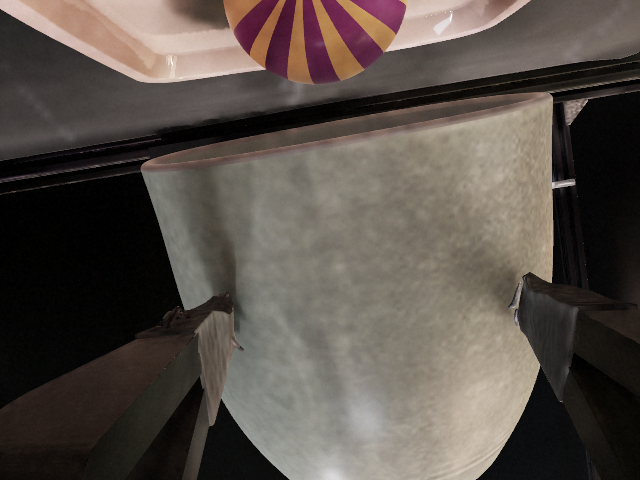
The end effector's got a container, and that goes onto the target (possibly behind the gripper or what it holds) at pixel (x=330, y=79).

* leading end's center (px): [342, 123]
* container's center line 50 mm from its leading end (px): [366, 275]
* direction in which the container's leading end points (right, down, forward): [-0.16, -0.96, -0.21]
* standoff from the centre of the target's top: 13.9 mm
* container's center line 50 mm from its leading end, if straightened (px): [367, 279]
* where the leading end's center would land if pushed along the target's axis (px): [335, 78]
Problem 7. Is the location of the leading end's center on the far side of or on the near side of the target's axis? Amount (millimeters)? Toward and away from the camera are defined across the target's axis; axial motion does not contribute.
far side, 0.2 mm
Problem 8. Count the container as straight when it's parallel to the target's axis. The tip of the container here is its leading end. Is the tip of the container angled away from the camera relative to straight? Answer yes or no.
no
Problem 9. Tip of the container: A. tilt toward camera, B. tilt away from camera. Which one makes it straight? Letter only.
B
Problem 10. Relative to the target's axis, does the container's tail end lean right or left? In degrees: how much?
0°
